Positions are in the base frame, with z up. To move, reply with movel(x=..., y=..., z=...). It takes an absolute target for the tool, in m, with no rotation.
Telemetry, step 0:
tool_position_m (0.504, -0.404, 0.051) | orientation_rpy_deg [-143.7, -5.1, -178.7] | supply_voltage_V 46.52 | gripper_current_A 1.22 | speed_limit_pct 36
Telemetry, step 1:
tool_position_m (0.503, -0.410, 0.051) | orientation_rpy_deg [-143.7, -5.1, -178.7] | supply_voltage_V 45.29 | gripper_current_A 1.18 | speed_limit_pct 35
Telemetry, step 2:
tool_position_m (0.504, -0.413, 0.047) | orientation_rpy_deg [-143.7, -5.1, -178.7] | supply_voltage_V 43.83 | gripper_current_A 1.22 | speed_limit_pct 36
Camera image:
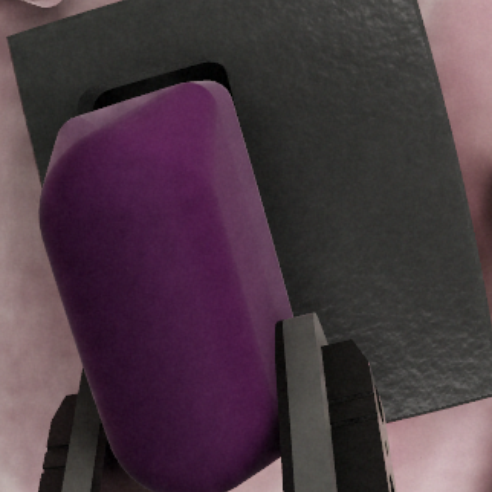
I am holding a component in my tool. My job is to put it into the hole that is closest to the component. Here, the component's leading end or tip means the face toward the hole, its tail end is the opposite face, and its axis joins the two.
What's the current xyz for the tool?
(0.504, -0.413, 0.047)
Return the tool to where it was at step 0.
movel(x=0.504, y=-0.404, z=0.051)
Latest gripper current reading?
1.22 A
